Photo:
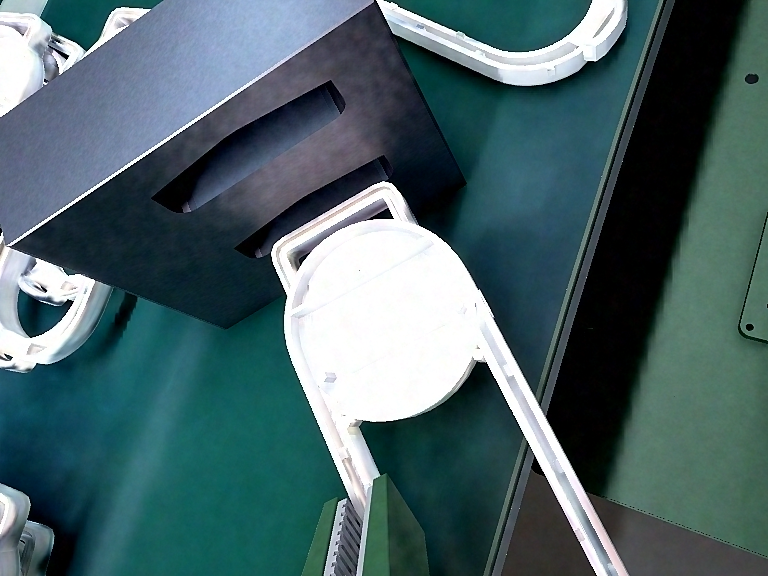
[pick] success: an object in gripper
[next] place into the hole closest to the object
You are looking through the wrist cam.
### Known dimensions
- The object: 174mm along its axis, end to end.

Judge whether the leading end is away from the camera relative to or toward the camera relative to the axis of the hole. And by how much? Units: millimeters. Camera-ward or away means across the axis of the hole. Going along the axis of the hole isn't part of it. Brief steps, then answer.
Leading end at [332, 215], hole at [313, 208]
Gap along the axis ≈ 6.0 mm
Pushed straight in, it lands at [325, 202]
Its miss has a component of 0.7 px toward the camera
Scale that way ≈ 1.57 px/mm
Offset = 0.7 / 1.57 = 0.4 mm
Answer: Toward, 0.4 mm

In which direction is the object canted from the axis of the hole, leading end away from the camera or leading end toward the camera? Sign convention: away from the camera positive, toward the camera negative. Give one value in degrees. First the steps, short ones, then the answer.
If it were straight, the object would be seen about 59° from end-on
It's seen about 67° from end-on
Its back end leans 67 - 59 = 8° away from the camera, so its leading end points toward the camera
Answer: -8

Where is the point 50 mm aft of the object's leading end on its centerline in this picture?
[395, 347]

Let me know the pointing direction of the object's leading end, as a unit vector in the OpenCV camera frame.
[-0.42, -0.87, 0.27]

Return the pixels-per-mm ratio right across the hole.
2.9
